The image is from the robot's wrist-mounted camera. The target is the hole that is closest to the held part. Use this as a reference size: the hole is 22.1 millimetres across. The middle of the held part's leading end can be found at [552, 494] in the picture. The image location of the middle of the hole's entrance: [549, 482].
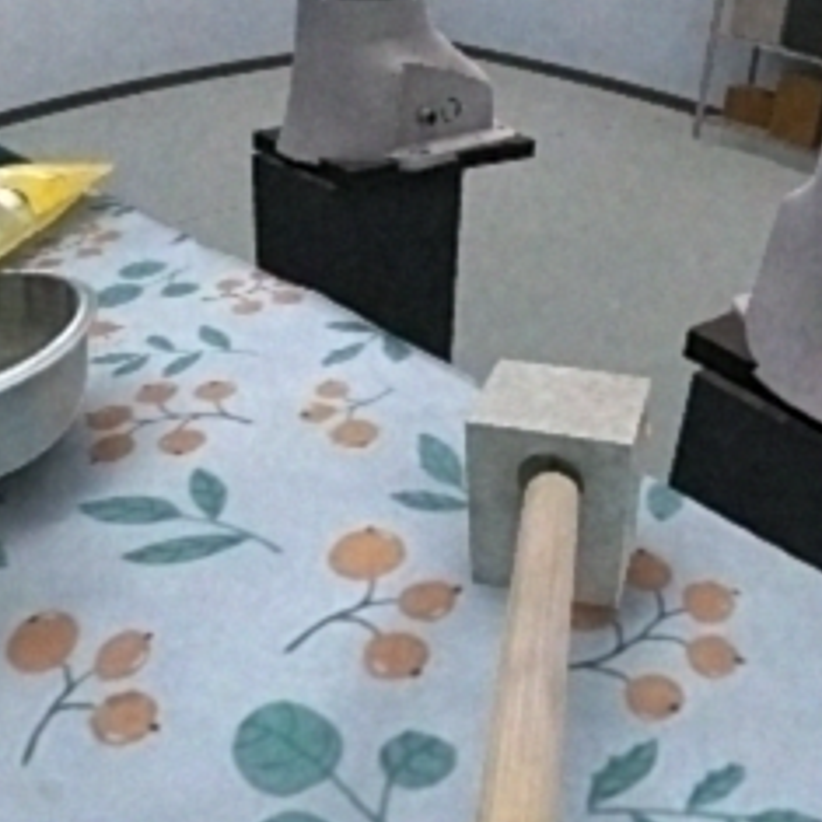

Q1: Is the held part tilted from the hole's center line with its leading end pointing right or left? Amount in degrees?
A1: left, 8°
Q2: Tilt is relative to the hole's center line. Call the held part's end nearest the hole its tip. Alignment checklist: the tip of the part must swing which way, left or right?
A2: right
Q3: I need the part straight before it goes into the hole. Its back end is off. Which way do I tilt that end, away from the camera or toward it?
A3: Away from the camera.
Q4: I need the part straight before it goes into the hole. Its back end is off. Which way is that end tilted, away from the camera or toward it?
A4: Toward the camera.
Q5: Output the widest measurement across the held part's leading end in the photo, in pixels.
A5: 53 px
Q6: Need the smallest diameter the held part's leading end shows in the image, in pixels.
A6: 45 px
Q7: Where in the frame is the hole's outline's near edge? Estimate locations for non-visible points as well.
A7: [559, 456]
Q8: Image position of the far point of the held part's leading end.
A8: [544, 515]
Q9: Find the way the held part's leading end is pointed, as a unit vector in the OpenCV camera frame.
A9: [0.07, -0.56, 0.82]
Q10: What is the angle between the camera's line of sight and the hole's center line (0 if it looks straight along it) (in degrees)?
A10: 37°
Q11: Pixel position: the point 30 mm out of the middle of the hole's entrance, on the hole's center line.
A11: [526, 539]
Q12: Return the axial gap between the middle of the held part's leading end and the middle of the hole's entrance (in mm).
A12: 5.6 mm
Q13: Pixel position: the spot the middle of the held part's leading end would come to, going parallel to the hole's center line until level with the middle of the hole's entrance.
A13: [556, 484]
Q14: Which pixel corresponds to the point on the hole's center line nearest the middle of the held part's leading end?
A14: [545, 492]
